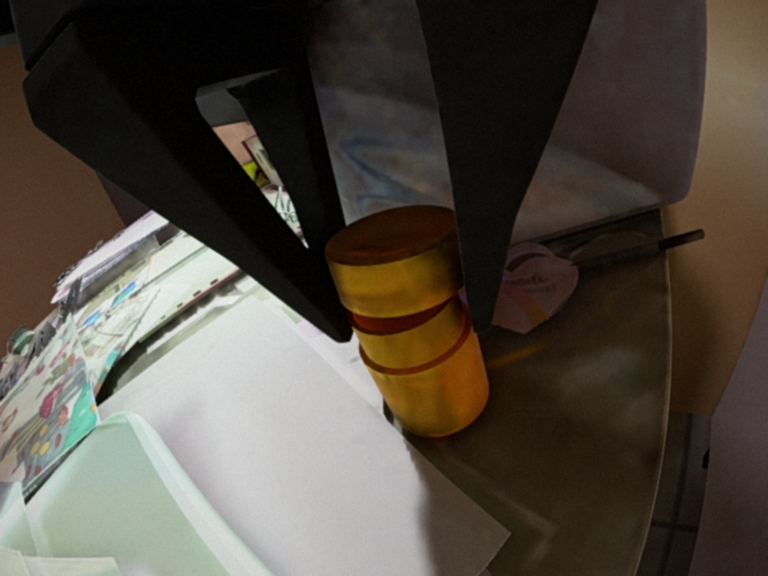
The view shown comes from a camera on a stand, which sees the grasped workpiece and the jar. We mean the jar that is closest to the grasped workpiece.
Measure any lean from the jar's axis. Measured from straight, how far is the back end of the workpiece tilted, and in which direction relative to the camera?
2°, away from the camera
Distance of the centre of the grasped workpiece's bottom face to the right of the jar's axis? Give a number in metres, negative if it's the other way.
0.0022
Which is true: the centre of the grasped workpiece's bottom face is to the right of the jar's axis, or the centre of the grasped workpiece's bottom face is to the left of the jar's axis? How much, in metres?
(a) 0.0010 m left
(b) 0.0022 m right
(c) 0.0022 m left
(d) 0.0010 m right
b
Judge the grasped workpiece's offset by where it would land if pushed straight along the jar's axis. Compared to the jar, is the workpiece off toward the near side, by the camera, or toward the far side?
Toward the far side, 1.2 mm.
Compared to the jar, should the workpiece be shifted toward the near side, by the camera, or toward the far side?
Toward the near side, 1.2 mm.
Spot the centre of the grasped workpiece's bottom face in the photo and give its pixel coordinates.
[403, 276]
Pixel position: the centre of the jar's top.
[399, 295]
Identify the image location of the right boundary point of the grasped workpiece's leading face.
[466, 258]
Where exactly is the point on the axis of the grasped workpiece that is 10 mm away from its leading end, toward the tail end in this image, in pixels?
[392, 234]
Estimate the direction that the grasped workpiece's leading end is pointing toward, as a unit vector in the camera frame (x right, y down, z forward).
[0.24, 0.84, 0.49]
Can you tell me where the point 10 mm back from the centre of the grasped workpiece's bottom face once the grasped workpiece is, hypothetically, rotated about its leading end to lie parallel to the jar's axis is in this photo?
[388, 236]
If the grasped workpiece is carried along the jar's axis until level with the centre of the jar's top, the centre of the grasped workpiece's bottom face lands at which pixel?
[408, 288]
